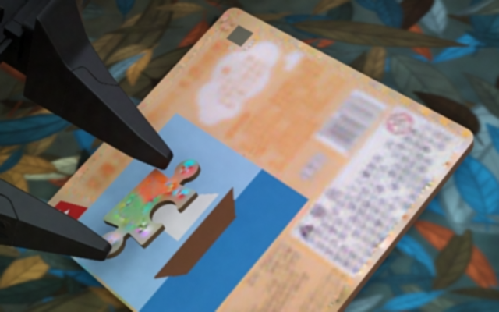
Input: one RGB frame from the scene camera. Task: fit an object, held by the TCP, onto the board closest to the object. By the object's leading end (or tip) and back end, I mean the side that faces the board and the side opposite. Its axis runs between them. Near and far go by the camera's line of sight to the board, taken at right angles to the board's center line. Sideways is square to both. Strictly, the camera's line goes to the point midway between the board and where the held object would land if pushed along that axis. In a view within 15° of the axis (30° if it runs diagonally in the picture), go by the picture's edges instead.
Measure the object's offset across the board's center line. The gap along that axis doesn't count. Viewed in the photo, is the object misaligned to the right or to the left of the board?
Left

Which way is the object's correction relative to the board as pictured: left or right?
Right

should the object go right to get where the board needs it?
yes

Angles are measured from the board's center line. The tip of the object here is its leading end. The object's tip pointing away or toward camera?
toward

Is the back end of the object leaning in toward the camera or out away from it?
away

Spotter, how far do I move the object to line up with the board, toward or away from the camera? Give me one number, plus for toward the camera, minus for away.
-12.3 mm

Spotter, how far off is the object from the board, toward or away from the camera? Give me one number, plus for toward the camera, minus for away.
+12.3 mm

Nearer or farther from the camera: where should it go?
farther
